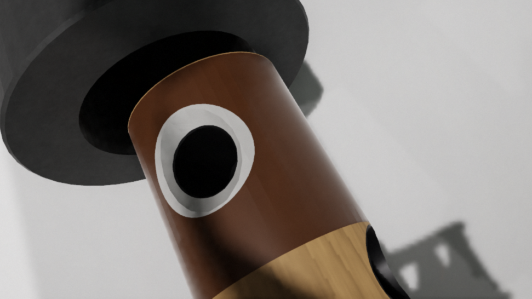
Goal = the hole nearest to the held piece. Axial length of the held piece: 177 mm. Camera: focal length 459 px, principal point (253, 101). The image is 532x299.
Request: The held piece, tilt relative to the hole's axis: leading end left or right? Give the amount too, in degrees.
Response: 1.3° right

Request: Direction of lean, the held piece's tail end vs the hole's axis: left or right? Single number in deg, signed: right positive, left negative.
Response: -1.3

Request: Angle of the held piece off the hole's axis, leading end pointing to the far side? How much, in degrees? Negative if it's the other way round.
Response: -1.2

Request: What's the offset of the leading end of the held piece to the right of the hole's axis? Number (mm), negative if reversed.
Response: +4.5

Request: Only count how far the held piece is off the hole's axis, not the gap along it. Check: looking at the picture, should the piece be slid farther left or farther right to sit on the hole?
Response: Farther left

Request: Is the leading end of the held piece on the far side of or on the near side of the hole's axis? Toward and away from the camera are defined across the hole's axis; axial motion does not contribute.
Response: Far side

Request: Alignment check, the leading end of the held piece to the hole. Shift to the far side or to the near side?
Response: Near side

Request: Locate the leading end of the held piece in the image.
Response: (205, 106)

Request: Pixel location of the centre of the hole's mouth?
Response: (175, 99)

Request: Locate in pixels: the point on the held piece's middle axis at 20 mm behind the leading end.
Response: (251, 198)

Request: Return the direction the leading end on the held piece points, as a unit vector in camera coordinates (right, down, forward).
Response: [-0.43, -0.78, 0.45]

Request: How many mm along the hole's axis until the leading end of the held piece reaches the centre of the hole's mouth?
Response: 3.0 mm

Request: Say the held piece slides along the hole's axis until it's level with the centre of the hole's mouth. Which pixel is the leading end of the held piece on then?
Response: (199, 94)
